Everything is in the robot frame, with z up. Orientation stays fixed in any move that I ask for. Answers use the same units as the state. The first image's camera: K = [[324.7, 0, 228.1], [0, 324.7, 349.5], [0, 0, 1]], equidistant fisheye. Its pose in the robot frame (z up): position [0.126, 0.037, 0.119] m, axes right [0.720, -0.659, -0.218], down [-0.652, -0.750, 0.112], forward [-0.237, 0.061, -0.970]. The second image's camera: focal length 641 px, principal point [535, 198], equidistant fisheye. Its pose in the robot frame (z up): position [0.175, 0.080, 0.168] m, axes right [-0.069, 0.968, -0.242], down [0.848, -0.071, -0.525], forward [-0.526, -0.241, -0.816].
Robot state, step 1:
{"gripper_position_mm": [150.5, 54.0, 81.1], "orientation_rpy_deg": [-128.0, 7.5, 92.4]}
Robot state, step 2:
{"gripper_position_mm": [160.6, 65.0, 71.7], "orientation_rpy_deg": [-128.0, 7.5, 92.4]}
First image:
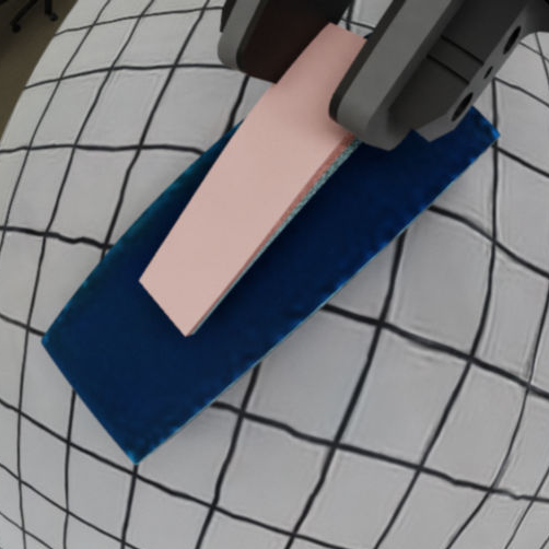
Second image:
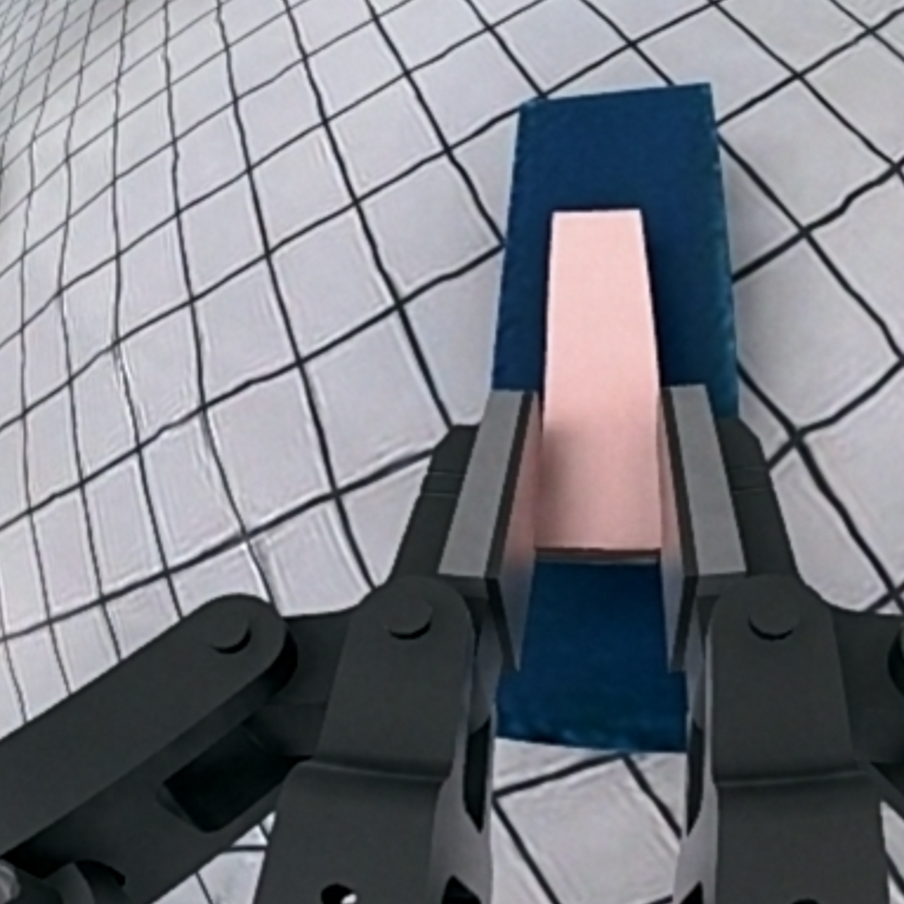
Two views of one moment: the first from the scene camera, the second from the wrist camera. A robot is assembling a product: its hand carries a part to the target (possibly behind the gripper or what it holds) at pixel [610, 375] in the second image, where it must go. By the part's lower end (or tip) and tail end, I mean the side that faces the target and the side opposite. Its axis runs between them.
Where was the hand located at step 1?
[150.5, 54.0, 81.1]
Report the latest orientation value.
[-128.0, 7.5, 92.4]
